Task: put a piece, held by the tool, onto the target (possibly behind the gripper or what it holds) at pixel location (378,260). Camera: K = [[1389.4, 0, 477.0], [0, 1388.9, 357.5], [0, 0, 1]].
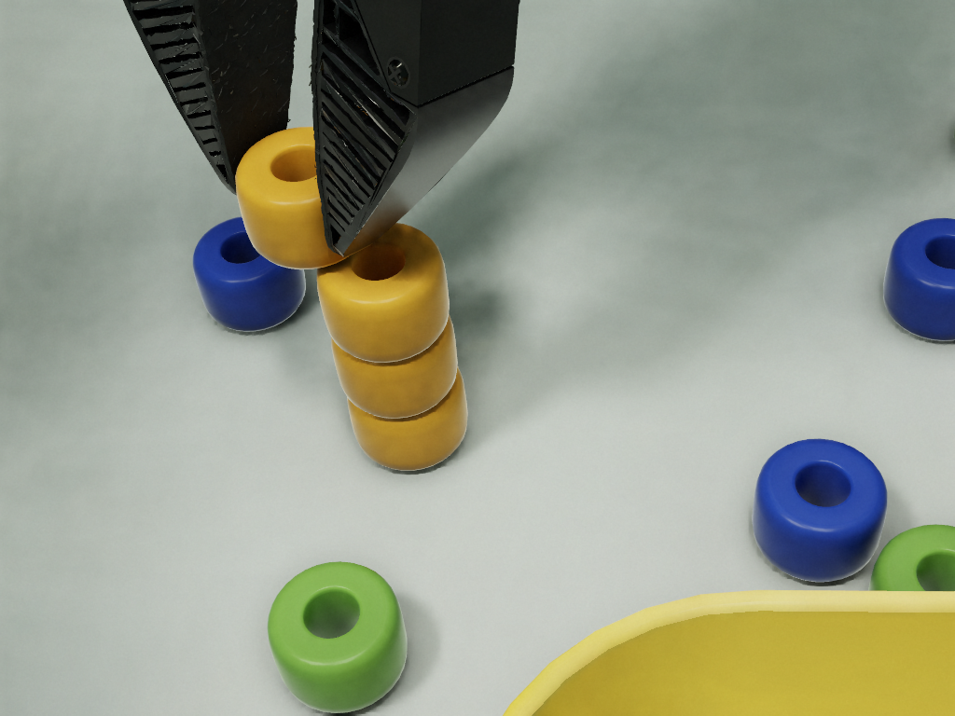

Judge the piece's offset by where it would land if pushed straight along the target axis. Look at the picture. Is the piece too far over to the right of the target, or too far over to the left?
left

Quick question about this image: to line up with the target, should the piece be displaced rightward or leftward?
It should be displaced rightward.

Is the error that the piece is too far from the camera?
Yes

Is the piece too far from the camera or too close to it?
Too far from the camera, by 12 mm.
